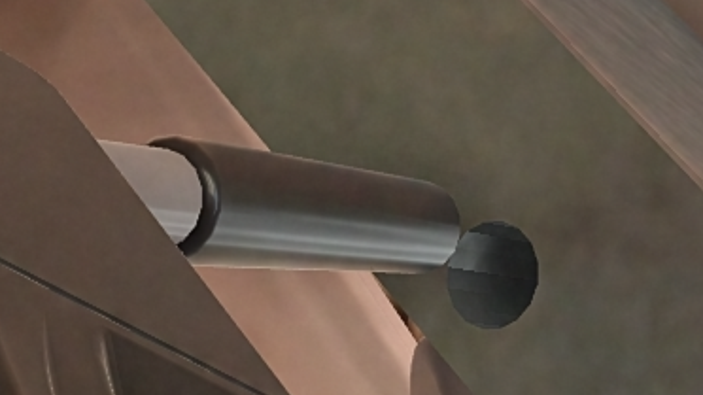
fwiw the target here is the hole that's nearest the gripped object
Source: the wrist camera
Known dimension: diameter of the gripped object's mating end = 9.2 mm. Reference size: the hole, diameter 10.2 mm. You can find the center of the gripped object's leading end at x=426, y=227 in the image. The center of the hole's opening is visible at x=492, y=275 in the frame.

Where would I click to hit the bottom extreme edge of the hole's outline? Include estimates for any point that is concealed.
x=482, y=329
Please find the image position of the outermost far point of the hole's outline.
x=447, y=267
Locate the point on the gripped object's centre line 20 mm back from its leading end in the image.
x=316, y=215
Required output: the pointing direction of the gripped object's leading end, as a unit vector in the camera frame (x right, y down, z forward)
[0.51, 0.04, 0.86]
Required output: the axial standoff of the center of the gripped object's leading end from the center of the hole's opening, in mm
13 mm
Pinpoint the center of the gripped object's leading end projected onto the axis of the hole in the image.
x=413, y=262
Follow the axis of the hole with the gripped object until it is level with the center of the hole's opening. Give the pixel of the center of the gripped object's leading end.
x=505, y=242
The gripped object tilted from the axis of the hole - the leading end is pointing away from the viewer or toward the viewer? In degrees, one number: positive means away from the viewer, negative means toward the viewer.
7
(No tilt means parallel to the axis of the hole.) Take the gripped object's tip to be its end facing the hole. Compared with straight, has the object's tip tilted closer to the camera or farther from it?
Farther from the camera.
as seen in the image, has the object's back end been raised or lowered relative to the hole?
it's been lowered.
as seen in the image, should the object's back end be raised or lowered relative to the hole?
it should be raised.
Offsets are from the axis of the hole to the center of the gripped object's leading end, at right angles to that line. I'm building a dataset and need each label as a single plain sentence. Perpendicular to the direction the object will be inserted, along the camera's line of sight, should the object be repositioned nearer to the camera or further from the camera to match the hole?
It should be repositioned further from the camera.
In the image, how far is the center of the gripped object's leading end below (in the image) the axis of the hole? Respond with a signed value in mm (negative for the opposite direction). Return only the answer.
-3
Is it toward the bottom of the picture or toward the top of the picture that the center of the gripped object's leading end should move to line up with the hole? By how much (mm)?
down, 3 mm
